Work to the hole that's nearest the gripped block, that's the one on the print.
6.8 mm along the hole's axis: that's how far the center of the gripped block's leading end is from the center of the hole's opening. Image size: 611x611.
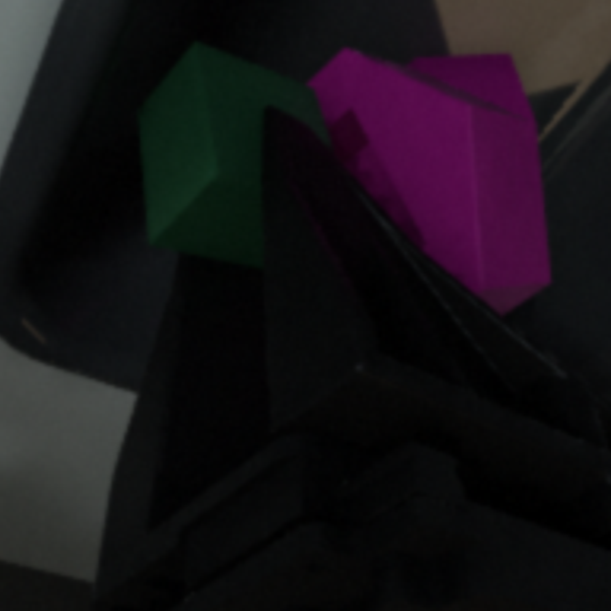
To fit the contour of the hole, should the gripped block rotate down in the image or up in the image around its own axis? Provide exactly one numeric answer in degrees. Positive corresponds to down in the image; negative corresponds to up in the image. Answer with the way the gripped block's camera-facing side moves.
-1

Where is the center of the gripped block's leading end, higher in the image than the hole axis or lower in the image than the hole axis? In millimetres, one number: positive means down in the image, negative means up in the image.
-5.4

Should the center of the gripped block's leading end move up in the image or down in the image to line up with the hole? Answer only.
down

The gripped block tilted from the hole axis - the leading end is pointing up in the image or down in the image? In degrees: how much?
down, 10°

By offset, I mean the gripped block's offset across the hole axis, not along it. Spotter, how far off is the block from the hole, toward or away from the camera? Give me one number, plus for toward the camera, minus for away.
-10.5 mm

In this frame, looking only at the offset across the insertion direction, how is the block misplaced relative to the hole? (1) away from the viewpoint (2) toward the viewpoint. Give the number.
1

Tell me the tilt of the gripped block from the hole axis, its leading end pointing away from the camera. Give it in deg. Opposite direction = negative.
-13
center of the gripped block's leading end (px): (299,177)
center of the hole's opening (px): (348,204)
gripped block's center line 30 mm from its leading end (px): (196,145)
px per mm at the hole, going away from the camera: 3.3
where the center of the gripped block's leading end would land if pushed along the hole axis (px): (316,179)
